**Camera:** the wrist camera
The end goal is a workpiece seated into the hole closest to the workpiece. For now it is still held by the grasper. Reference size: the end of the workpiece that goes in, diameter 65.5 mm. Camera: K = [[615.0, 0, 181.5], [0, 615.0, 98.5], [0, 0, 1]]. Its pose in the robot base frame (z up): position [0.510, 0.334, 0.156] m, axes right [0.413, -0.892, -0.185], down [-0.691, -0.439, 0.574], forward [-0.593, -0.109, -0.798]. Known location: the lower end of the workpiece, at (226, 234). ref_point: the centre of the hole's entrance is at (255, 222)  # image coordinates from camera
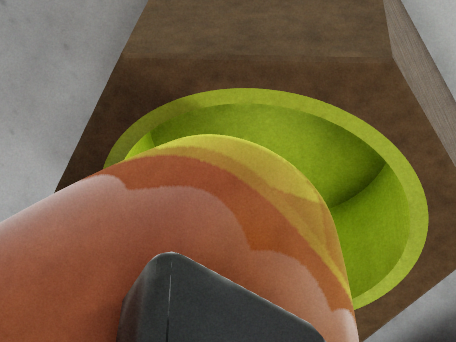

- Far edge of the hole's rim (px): (241, 310)
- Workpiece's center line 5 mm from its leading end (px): (219, 246)
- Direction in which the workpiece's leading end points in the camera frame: [0.36, -0.36, 0.86]
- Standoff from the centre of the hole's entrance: 1.08 cm
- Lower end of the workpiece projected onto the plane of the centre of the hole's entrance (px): (231, 199)
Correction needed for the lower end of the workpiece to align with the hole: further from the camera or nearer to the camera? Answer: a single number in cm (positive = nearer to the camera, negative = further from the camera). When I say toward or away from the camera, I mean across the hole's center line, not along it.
-0.61
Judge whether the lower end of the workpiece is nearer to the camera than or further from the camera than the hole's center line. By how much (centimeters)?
Nearer, 0.61 cm
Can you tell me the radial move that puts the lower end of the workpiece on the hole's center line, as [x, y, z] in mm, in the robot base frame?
[-3.2, -8.1, 0.0]
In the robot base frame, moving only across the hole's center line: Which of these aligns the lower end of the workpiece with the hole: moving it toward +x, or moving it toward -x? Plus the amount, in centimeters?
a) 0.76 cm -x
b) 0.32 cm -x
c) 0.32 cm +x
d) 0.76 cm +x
b
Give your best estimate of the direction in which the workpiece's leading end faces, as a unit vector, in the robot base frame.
[-0.12, -0.25, -0.96]
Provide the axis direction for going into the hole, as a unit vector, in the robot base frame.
[0.00, 0.00, -1.00]
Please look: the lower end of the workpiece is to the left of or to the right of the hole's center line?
Left
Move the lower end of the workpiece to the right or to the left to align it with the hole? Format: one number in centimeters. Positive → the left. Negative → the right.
-0.63
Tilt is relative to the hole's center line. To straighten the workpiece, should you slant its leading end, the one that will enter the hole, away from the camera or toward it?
toward
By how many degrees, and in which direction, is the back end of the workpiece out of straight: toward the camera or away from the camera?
12.0°, toward the camera
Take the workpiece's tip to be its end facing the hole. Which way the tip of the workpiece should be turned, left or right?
It should be turned to the left.
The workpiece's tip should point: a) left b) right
a
